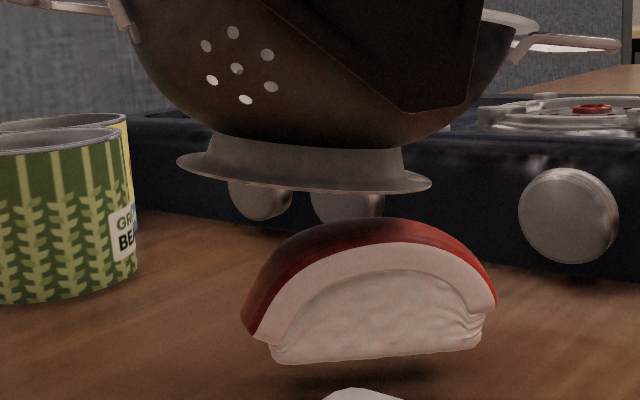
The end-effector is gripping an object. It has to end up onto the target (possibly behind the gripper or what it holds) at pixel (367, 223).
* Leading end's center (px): [304, 173]
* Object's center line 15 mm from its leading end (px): [309, 110]
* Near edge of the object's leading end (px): [300, 194]
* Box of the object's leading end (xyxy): [176, 154, 431, 197]
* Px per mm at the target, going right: 4.3
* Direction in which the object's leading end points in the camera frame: [-0.09, 0.98, 0.18]
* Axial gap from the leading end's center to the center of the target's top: 0.0121 m
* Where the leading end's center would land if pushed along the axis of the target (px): [307, 221]
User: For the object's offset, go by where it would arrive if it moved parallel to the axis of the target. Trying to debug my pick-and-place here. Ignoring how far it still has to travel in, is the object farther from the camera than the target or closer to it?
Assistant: Farther
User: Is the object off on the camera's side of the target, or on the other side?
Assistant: the other side
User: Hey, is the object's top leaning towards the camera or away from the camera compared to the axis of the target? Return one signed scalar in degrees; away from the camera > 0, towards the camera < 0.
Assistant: 3
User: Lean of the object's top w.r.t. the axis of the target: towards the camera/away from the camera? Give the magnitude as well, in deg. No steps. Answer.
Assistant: 3 deg away
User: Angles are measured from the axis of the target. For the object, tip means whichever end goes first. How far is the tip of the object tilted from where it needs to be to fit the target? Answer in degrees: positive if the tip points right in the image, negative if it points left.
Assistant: -9°
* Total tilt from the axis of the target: 9 deg
